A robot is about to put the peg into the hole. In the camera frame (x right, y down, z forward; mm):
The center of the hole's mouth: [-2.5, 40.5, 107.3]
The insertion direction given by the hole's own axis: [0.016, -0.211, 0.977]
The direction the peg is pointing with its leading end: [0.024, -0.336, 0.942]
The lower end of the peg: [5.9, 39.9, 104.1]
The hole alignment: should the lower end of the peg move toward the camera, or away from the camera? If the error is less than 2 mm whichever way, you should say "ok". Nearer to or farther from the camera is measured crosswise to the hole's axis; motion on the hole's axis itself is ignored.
ok
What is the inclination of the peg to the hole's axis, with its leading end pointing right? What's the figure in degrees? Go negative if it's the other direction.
0
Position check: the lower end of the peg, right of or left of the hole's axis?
Right
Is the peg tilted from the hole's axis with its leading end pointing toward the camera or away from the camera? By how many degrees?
Toward, 7°
